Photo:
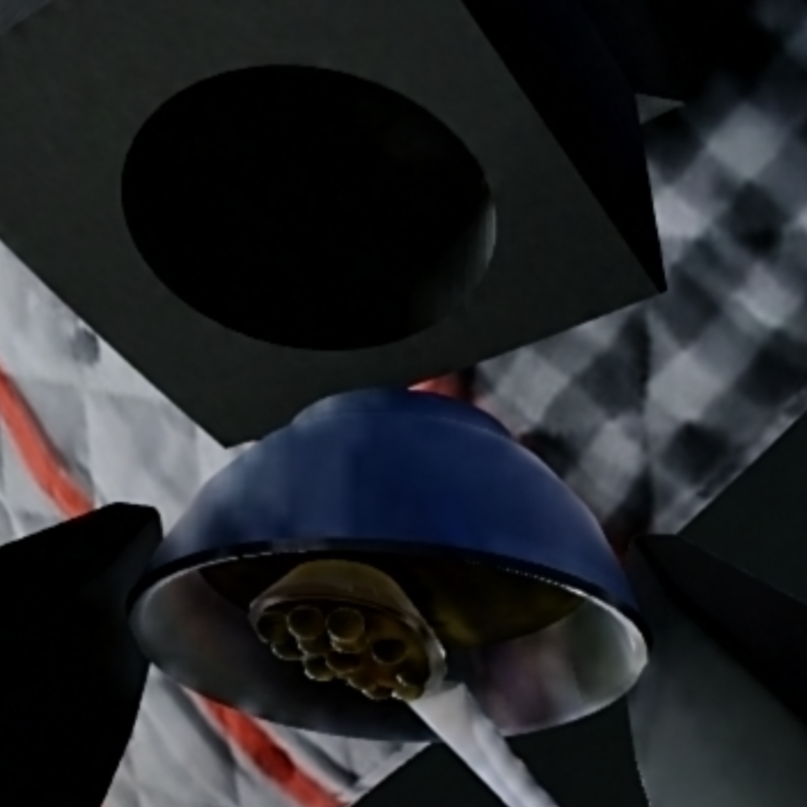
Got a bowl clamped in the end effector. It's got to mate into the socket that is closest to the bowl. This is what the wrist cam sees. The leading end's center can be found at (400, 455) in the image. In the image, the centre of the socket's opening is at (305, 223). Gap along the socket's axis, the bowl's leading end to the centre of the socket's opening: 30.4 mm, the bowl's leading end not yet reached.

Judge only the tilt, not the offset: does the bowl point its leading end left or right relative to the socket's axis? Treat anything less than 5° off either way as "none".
none
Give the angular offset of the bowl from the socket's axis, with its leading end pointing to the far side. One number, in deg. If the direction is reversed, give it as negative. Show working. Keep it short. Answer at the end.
If it were straight, the bowl would be seen about 54° from end-on
It's seen about 58° from end-on
Its back end leans 58 - 54 = 4° to the far side, so its leading end points to the near side
=> -4
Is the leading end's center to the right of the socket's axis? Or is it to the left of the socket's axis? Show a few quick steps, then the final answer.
Leading end at (400, 455), socket at (305, 223)
Gap along the axis ≈ 30.4 mm
Pushed straight in, it lands at (420, 226)
Its miss has a component of 114.1 px right
Scale that way ≈ 9.23 px/mm
Offset = 114.1 / 9.23 = 12.4 mm
=> right
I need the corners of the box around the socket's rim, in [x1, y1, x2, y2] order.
[121, 65, 495, 350]
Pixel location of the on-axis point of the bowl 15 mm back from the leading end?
(390, 607)
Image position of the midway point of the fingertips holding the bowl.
(412, 561)
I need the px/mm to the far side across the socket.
6.7
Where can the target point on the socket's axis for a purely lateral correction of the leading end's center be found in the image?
(260, 448)
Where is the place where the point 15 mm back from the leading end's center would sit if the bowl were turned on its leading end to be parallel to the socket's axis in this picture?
(389, 602)
